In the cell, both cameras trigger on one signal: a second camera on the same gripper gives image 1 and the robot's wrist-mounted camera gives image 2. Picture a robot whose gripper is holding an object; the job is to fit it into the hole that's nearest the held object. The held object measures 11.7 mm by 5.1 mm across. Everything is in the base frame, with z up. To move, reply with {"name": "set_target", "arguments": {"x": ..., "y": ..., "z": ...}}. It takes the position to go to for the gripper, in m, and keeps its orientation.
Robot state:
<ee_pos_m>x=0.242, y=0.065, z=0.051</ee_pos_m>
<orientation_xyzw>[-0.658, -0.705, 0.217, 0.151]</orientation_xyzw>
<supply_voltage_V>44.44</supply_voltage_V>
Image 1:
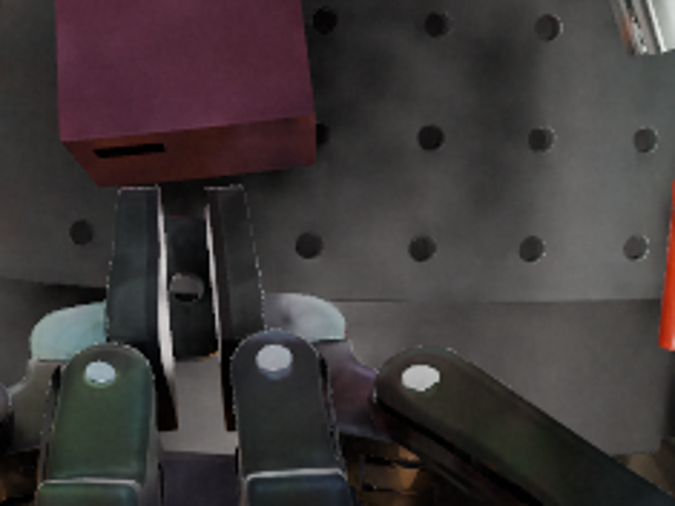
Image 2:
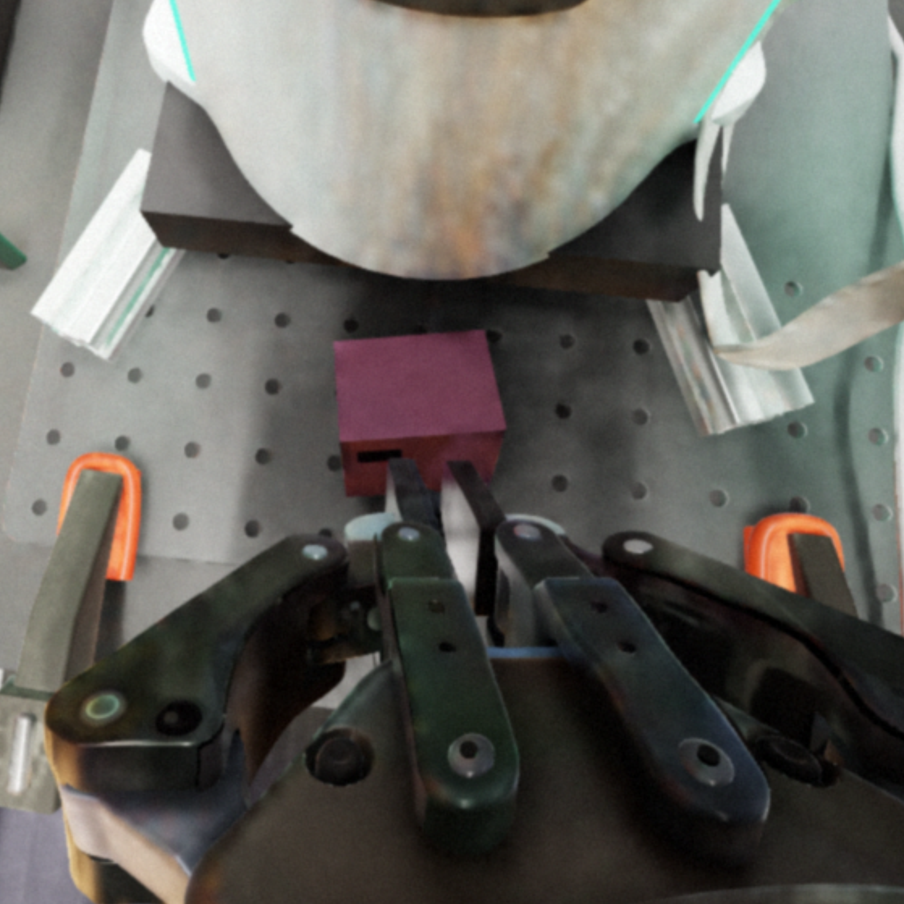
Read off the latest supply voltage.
44.44 V
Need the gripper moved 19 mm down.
{"name": "set_target", "arguments": {"x": 0.242, "y": 0.065, "z": 0.032}}
